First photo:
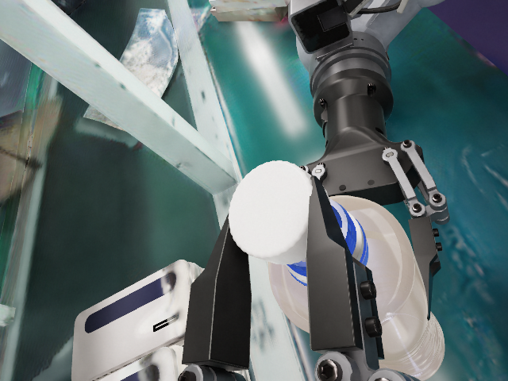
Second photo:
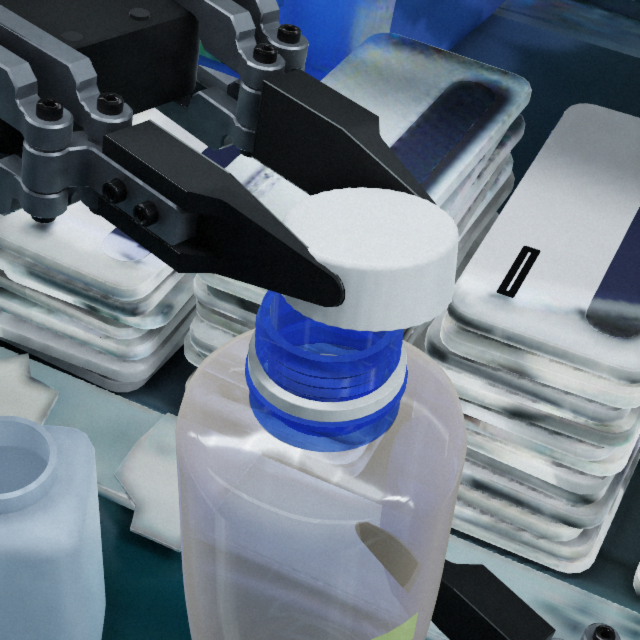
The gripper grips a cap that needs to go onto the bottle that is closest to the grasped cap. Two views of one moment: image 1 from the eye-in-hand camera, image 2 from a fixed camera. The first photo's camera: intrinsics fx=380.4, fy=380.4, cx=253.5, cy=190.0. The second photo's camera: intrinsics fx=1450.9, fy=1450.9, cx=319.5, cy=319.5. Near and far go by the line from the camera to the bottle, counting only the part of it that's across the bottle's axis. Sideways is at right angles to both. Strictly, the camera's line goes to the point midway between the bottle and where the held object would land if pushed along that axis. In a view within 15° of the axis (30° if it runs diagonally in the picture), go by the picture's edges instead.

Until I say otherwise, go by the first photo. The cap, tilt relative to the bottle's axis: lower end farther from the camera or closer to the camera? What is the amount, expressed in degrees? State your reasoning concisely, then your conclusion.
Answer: If it were straight, the cap would be seen about 36° from end-on
It's seen about 34° from end-on
Its tail end leans 36 - 34 = 2° closer to the camera, so its lower end points farther from the camera
Answer: 2° farther

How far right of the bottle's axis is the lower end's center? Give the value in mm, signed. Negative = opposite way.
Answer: -3.0

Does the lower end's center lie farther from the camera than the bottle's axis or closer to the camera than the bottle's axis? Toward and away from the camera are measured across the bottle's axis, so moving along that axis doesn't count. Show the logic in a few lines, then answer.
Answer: The first photo: lower end at [288, 217], bottle at [309, 229]
The second photo: lower end at [366, 287], bottle at [330, 312]
Let g be the gap along the axis, d the offset away from the first photo's camera, and s the offset to the right in the first photo
s ≈ -3.0 mm
In the first photo it looks 8.8 mm out along the axis: 0.53 g + 0.85 d + 0.02 s = 8.8
In the second photo it looks 5.8 mm out along the axis: 0.74 g - 0.08 d - 0.67 s = 5.8
Solving: g = 5.9 mm, d = 6.8 mm
Answer: Farther
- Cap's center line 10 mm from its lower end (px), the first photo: [274, 210]
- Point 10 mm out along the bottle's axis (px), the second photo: [333, 276]
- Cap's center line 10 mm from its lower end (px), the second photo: [368, 245]
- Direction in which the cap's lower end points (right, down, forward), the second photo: [-0.04, 0.86, 0.51]
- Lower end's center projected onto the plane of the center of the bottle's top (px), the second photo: [364, 308]
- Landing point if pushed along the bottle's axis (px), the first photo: [293, 223]

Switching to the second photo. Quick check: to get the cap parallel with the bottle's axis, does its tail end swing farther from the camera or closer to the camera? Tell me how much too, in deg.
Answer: 12° closer

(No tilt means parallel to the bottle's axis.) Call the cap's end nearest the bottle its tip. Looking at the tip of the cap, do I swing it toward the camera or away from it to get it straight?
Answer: Away
